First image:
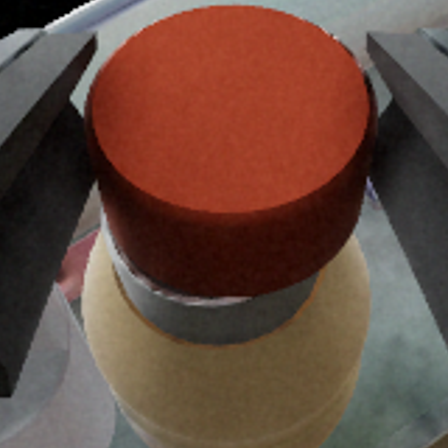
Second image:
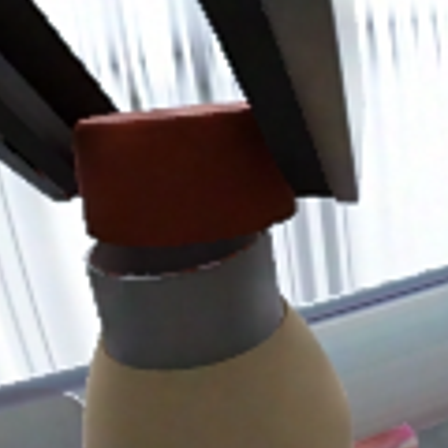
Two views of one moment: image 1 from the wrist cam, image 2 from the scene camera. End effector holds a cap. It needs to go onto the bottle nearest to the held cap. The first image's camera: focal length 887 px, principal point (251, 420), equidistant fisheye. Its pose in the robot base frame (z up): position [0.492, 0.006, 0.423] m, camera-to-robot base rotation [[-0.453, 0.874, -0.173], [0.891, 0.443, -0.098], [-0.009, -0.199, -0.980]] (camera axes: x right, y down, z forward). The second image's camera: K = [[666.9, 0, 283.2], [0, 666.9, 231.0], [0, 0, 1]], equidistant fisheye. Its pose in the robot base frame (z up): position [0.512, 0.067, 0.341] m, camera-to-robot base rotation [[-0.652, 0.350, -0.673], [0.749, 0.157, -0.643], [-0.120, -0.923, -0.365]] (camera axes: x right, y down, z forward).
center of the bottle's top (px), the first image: (213, 202)
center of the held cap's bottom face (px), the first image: (232, 182)
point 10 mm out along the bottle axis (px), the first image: (210, 173)
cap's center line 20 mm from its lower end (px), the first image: (230, 98)
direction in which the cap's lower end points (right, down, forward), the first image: [0.00, 0.33, 0.94]
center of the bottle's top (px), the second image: (175, 238)
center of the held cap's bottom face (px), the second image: (190, 217)
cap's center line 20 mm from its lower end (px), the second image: (180, 110)
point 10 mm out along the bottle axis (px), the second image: (166, 187)
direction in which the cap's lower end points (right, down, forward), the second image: [0.07, 0.97, 0.24]
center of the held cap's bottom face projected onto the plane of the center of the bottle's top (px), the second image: (193, 234)
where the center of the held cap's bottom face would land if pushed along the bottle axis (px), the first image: (233, 192)

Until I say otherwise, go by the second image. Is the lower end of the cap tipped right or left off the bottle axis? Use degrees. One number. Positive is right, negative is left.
-4

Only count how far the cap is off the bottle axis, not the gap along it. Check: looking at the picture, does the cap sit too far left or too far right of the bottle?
Too far right

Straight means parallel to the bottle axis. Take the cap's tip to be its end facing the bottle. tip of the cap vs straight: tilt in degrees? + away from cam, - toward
-7°

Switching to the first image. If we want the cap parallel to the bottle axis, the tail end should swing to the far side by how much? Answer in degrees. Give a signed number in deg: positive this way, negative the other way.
-8
